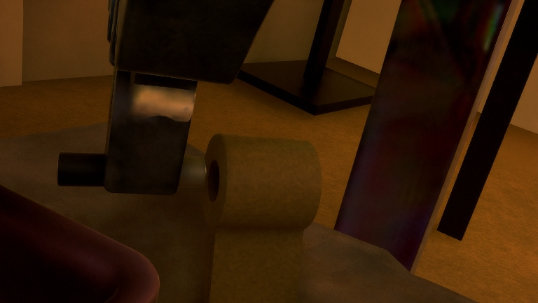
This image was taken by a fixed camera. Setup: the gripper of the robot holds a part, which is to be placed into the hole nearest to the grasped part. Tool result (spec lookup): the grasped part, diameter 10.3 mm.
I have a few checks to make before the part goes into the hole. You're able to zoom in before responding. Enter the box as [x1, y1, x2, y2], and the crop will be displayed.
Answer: [150, 140, 260, 250]
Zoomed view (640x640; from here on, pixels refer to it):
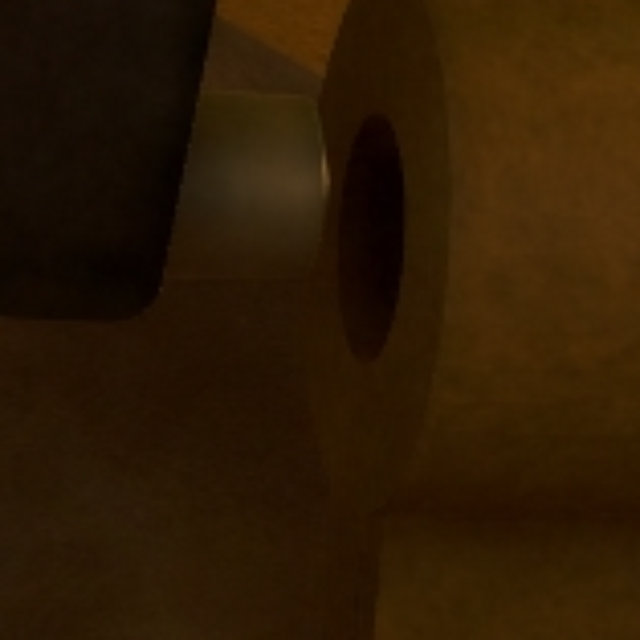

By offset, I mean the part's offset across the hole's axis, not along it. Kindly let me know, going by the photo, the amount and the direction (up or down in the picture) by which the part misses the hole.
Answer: Up, 2.7 mm

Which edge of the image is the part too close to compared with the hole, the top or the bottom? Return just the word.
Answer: top

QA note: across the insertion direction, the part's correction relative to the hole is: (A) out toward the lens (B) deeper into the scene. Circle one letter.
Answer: B

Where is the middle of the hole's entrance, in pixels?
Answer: [369, 237]

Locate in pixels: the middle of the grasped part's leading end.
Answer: [323, 187]

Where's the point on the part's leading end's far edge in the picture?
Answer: [301, 187]

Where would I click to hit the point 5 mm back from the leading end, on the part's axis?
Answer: [234, 185]

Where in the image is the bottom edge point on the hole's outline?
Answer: [363, 364]

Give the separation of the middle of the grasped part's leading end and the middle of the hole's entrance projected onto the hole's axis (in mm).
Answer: 3.8 mm

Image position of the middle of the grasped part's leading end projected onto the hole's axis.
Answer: [305, 235]

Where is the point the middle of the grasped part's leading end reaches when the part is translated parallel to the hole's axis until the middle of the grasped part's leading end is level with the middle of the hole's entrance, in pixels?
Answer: [388, 190]
